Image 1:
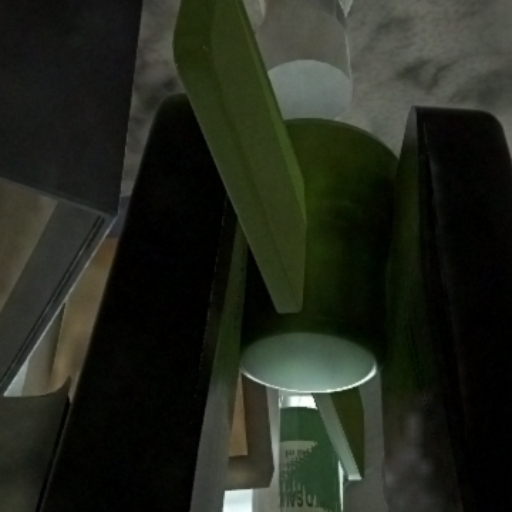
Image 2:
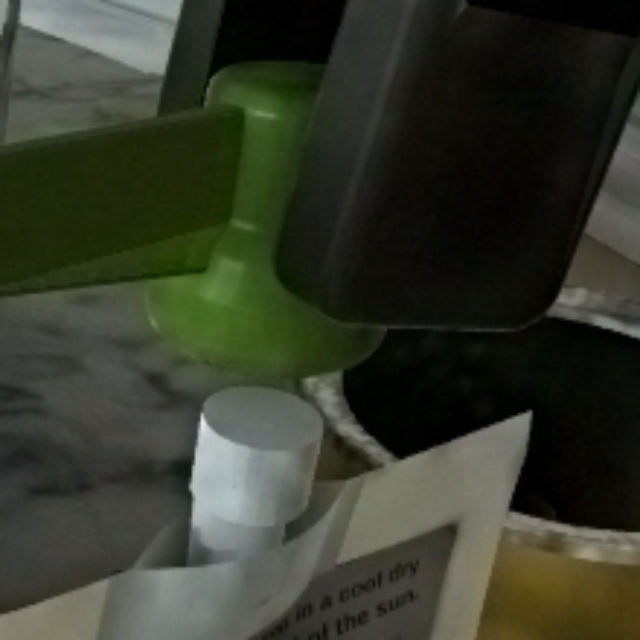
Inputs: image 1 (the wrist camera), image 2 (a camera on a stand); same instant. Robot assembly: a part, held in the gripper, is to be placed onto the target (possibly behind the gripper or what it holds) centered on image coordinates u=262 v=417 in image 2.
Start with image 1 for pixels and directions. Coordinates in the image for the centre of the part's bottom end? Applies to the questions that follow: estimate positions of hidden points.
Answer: (311, 168)
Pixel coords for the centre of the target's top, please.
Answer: (303, 95)
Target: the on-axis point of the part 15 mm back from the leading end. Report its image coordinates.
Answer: (305, 304)
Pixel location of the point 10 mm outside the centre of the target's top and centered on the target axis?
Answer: (306, 176)
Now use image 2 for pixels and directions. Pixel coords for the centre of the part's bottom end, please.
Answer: (260, 343)
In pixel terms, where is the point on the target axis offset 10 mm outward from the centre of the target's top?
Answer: (283, 306)
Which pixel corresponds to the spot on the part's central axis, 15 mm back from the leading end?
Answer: (289, 153)
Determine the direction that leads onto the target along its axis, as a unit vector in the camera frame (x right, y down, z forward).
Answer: [-0.05, 0.83, 0.56]
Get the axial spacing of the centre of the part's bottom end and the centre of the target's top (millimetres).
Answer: 7.4
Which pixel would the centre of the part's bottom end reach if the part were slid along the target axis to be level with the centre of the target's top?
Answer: (245, 425)
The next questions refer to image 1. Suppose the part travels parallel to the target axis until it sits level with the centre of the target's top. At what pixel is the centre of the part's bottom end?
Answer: (308, 109)
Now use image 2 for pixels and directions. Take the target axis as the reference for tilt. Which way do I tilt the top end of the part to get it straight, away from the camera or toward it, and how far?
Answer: Toward the camera, 5 degrees
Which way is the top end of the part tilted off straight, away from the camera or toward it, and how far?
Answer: Away from the camera, 5 degrees
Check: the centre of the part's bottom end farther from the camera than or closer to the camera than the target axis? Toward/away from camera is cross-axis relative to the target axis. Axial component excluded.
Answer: closer
